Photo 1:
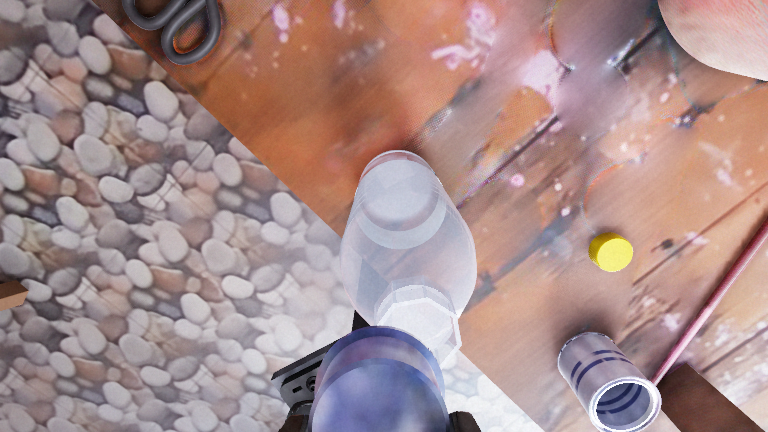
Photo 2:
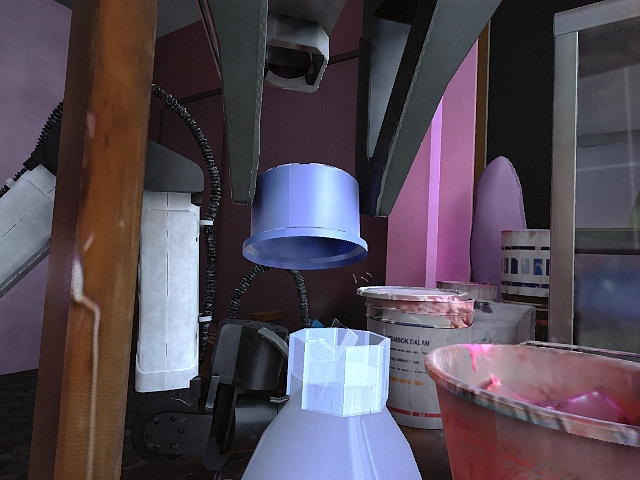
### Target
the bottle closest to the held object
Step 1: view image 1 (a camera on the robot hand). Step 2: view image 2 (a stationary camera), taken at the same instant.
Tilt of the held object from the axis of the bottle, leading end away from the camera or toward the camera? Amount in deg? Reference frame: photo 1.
15 degrees away
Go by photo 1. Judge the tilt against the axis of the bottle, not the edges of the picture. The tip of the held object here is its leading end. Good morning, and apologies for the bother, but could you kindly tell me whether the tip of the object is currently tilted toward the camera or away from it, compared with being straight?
Away
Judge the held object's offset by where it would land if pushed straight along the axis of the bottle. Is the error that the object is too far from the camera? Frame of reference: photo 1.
Yes
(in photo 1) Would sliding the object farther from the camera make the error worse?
Yes
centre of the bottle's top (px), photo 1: (418,337)
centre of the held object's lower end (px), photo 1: (379,389)
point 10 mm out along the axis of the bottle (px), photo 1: (420,357)
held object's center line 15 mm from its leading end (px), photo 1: (379,418)
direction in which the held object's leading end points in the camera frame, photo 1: [0.00, -0.02, 1.00]
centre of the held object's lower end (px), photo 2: (305,255)
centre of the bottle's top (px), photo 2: (340,336)
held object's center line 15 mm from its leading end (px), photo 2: (305,203)
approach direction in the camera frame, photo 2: [-0.05, 1.00, -0.05]
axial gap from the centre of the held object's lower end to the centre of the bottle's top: 22 mm
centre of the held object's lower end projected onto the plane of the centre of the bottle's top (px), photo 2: (300,337)
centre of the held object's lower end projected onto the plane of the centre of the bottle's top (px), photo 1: (380,341)
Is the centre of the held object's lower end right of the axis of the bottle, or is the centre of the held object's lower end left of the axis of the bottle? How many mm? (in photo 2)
11 mm left
